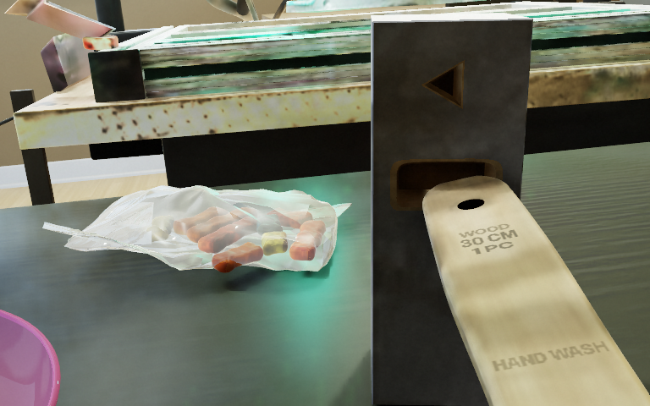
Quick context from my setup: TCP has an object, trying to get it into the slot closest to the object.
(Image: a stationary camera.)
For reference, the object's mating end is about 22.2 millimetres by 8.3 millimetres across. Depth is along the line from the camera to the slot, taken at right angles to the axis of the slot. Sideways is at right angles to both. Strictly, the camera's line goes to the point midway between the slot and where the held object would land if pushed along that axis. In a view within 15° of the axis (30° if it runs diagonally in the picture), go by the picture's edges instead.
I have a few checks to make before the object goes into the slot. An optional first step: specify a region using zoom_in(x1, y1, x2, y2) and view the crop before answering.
zoom_in(320, 100, 570, 350)
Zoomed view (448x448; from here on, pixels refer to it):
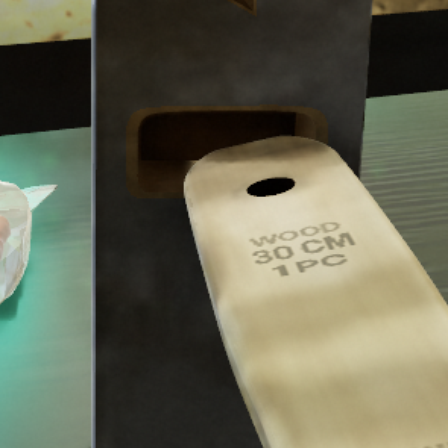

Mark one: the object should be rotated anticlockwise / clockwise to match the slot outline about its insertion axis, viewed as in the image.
clockwise

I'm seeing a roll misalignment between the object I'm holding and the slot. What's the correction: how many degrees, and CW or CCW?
13.0° CW

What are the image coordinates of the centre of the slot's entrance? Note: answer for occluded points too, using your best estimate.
[225, 152]

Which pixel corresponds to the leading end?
[250, 164]

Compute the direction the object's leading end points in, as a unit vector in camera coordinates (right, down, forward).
[0.04, -0.30, 0.95]

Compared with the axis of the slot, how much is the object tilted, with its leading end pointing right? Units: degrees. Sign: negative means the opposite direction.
-1.0

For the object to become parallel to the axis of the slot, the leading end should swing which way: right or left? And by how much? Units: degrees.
1.0 degrees right

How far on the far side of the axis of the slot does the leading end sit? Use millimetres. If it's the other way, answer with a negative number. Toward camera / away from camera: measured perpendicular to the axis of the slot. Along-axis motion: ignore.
1.6

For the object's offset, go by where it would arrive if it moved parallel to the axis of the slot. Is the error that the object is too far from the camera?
Yes

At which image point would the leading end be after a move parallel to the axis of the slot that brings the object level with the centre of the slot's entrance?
[246, 154]
